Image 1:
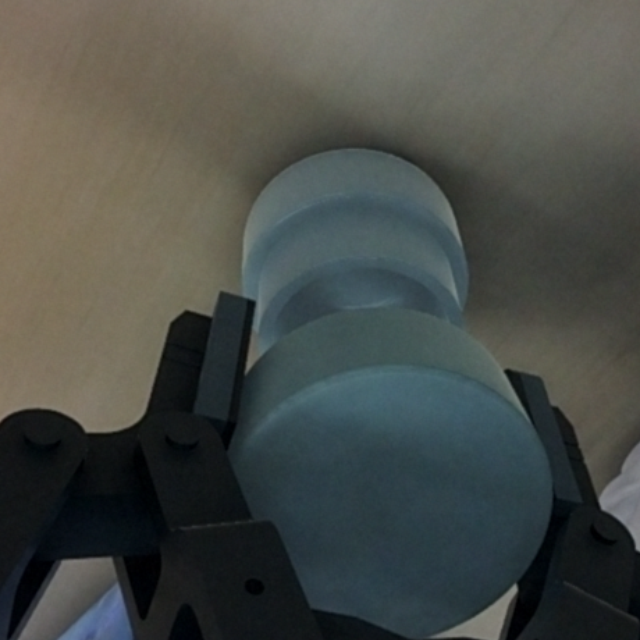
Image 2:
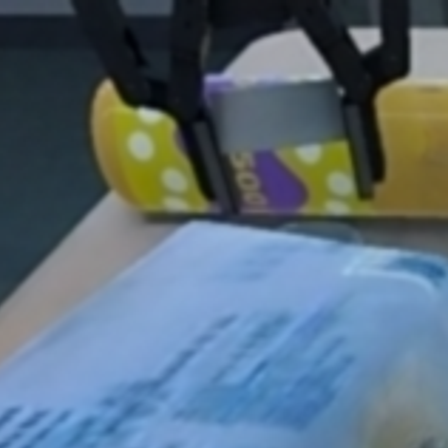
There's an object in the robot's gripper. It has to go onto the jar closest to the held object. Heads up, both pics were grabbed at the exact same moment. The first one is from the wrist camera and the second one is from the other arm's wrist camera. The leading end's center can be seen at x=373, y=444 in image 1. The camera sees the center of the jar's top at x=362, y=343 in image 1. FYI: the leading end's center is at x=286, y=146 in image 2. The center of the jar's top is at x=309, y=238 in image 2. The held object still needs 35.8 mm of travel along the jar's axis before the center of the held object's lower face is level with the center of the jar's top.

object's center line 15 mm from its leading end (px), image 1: x=383, y=490
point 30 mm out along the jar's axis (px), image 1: x=373, y=442
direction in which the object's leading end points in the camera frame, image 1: [-0.13, -0.45, 0.88]
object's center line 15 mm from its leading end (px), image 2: x=277, y=106
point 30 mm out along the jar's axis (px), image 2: x=294, y=165
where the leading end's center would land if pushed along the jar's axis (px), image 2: x=305, y=235
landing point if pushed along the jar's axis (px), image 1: x=360, y=323

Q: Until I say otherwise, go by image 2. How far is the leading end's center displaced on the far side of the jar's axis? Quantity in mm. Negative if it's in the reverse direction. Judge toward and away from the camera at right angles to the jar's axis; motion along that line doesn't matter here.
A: 5.1

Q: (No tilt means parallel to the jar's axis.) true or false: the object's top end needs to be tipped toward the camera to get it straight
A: true

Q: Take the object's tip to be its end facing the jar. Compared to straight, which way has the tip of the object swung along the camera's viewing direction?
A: Toward the camera

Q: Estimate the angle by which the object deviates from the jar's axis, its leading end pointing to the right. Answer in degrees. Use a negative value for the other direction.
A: 1.3

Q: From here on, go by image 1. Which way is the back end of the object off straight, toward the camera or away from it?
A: Toward the camera, by 14.1°.

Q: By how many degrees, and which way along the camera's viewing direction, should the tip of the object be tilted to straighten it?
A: 14.1° toward the camera
